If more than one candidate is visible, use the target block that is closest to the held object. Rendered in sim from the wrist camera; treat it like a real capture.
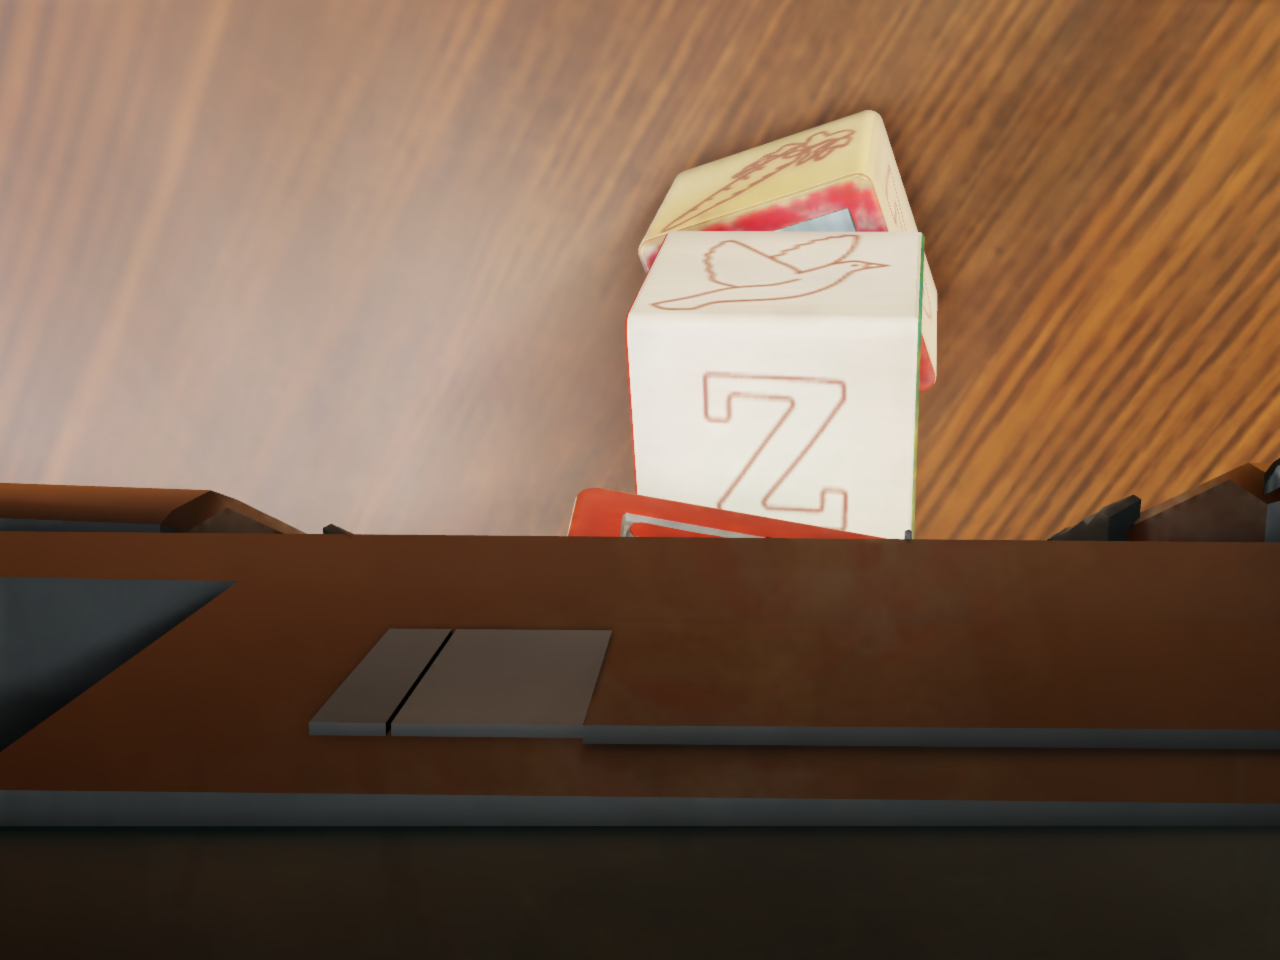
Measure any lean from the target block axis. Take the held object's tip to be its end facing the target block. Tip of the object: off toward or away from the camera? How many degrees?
Away, 5°
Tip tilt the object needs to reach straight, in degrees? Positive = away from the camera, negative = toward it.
-5°
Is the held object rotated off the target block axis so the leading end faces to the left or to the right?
left
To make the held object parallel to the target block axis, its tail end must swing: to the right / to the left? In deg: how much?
6 degrees left
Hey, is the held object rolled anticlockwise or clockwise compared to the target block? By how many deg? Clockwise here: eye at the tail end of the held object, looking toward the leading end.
12 degrees clockwise
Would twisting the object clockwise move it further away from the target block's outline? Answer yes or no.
Yes
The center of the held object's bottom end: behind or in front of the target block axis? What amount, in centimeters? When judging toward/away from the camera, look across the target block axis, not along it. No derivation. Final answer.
0.30 cm behind
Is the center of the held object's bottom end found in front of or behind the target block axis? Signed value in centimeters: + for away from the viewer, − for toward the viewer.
0.30
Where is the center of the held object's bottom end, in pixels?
(725, 666)
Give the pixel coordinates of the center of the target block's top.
(771, 450)
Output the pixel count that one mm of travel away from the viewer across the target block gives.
8.3
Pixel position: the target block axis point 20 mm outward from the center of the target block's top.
(750, 545)
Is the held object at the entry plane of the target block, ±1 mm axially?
no
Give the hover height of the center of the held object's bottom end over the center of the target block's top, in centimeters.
3.57
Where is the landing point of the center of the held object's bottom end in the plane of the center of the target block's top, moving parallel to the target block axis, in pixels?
(767, 475)
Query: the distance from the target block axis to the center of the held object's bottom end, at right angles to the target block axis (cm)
0.30
